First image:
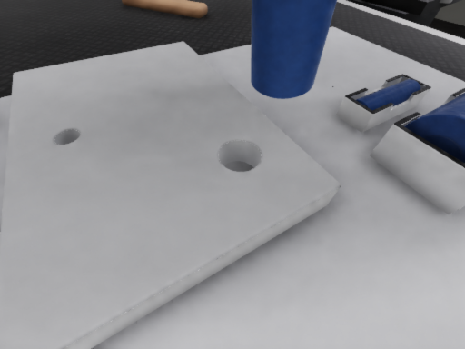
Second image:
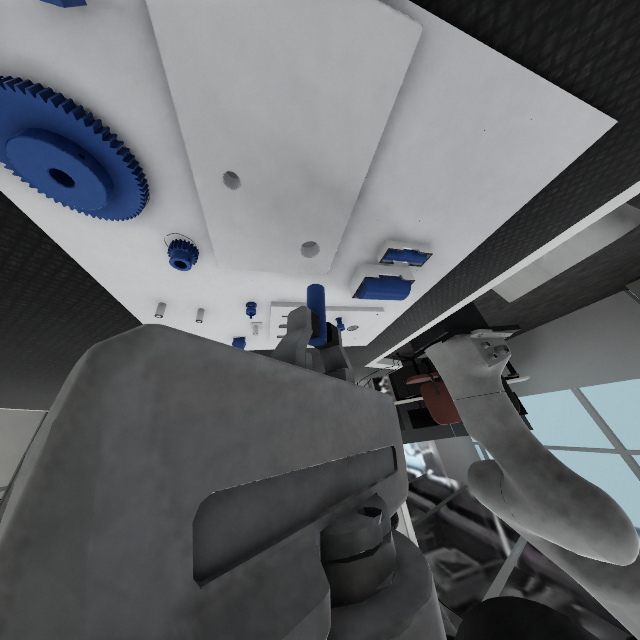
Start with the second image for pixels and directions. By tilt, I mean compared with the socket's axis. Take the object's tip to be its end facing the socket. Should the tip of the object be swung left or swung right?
It should be swung left.

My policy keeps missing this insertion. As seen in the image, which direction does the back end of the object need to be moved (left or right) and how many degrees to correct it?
Right, 6.9 degrees

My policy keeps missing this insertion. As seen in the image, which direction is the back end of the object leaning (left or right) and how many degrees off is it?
Left, 6.9 degrees

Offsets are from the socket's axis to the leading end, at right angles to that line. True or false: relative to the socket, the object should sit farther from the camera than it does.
False
